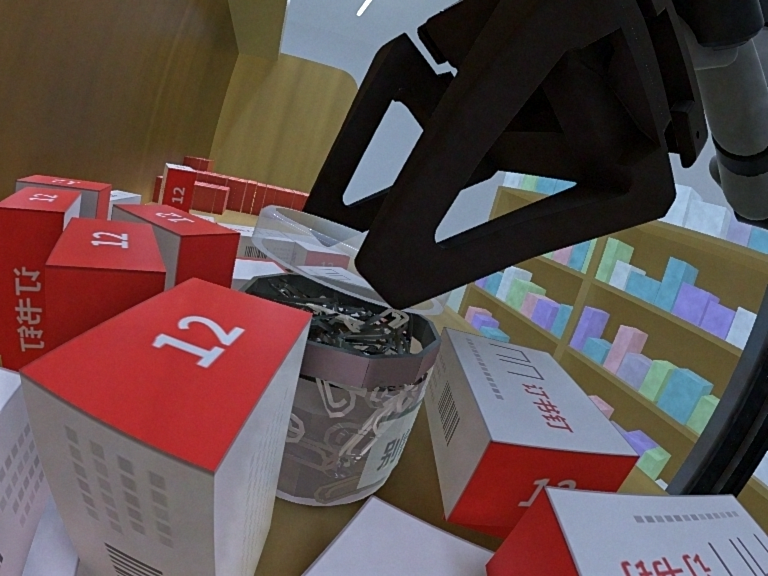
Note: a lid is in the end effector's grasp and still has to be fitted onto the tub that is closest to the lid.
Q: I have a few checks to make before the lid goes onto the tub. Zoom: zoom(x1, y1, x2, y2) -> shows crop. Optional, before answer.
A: zoom(140, 150, 490, 500)
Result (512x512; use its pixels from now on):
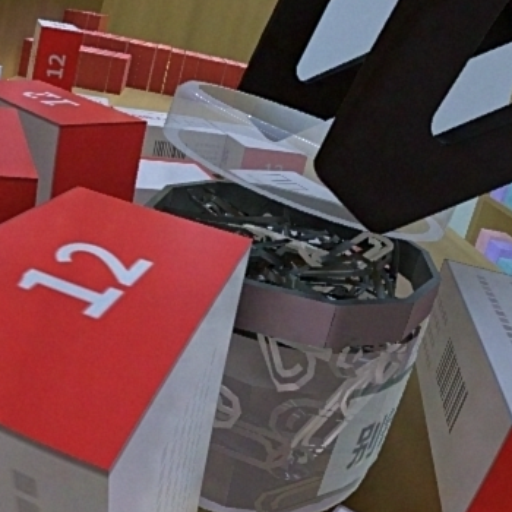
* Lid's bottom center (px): (305, 175)
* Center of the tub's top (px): (296, 230)
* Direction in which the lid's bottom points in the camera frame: [-0.37, 0.91, 0.18]
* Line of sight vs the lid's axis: 80°
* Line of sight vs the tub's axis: 71°
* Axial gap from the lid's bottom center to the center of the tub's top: 5.7 mm
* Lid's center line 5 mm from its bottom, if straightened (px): (312, 149)
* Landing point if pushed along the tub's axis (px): (298, 203)

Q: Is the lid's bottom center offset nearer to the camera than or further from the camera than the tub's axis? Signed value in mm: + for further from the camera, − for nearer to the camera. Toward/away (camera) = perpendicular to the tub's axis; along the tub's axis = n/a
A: 15.3

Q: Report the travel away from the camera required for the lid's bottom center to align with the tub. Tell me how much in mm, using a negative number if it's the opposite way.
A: -15.3

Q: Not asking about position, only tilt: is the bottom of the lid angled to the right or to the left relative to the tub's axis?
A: Left

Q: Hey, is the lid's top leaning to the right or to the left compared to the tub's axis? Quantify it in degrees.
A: Right, 6°

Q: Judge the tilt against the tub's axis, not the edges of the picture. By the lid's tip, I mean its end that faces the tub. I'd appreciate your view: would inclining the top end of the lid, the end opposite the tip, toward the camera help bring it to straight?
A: Yes

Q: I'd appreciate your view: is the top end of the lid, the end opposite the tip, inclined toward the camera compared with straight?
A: No
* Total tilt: 7°
